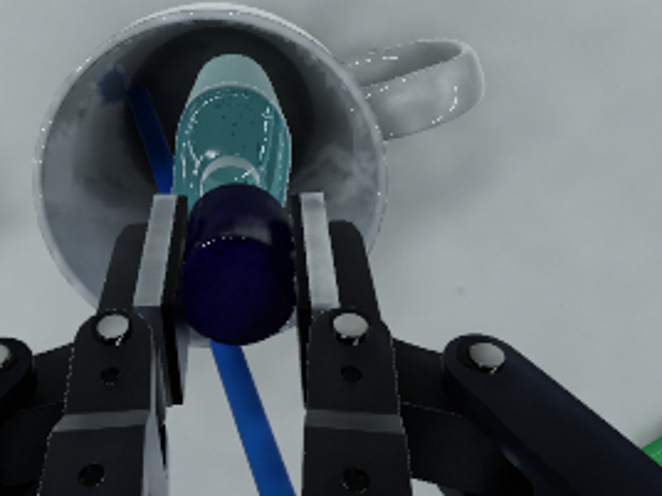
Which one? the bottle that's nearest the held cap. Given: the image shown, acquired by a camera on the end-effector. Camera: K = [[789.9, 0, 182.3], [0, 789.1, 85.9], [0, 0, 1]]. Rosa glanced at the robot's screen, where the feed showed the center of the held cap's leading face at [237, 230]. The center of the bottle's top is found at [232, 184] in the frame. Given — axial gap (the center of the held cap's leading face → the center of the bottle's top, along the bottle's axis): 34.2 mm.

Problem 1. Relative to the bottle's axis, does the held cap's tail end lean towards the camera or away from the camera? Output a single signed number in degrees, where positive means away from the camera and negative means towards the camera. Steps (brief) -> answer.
Leading end at [237, 230]
20 mm back along its center line: [236, 276]
If it were straight, that would be at [237, 264]
The difference has a component of 11.7 px away from the camera
At about 4.96 px/mm, that's 11.7 / 4.96 = 2.4 mm
Its tail end leans asin(2.4 / 20) = 7° that way, so its leading end points towards the camera
So: 7

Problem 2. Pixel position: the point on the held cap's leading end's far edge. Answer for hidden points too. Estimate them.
[236, 276]

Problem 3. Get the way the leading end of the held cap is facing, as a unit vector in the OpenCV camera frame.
[0.09, -0.27, 0.96]

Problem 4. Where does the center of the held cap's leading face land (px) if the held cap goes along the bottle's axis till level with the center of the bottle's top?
[238, 187]
